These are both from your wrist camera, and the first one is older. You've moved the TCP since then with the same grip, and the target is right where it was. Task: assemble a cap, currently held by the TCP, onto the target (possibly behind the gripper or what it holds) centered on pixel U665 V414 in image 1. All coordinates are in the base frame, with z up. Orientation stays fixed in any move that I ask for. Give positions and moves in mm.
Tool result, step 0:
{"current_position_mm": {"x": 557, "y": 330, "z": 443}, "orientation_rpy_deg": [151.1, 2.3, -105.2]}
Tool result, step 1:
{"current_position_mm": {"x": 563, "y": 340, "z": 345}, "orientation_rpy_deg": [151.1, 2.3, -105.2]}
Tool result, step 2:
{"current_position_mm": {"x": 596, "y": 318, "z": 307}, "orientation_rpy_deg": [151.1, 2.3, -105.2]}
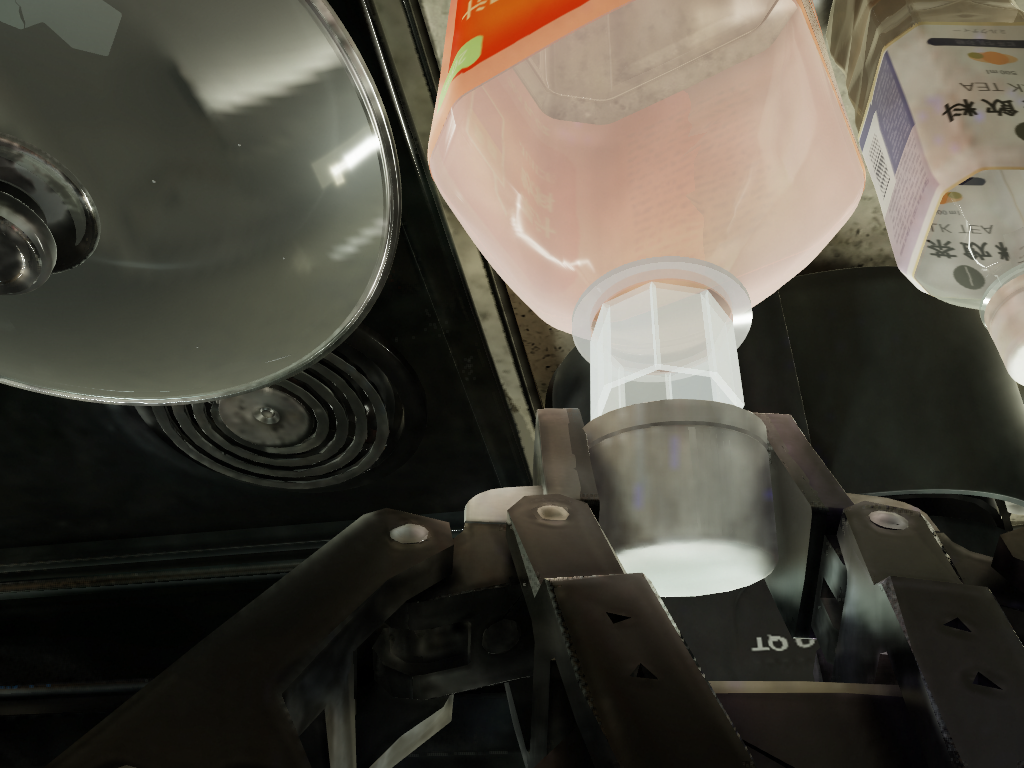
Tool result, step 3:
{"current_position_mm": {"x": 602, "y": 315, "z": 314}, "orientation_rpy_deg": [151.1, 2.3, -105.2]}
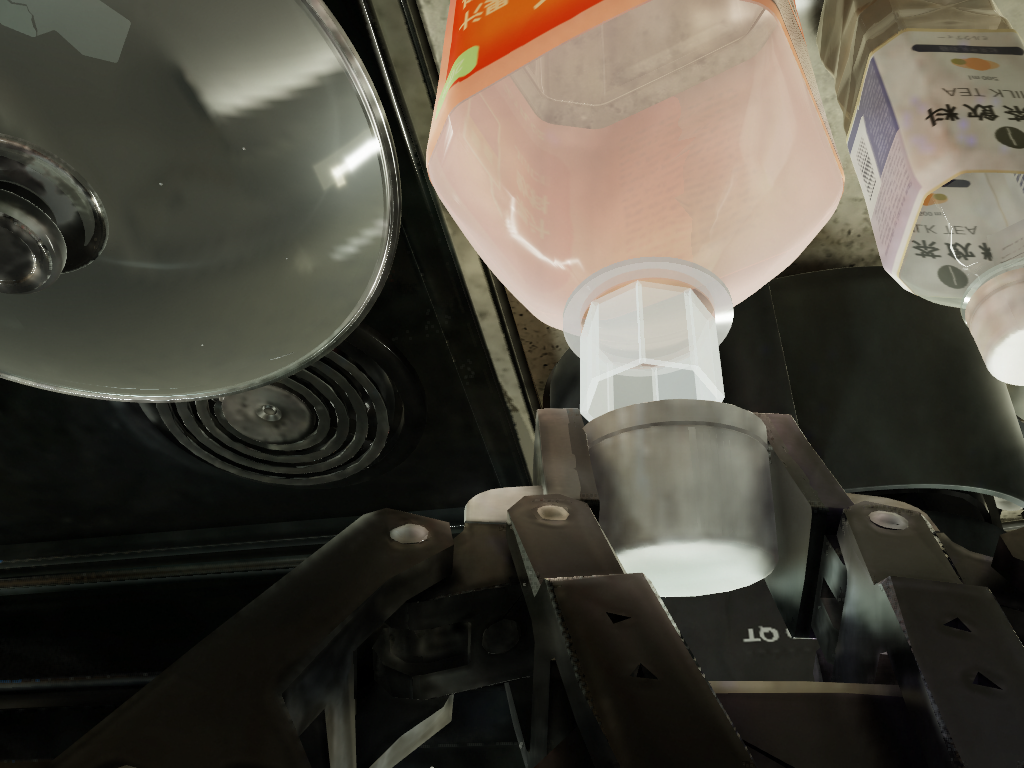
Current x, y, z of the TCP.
{"x": 602, "y": 315, "z": 314}
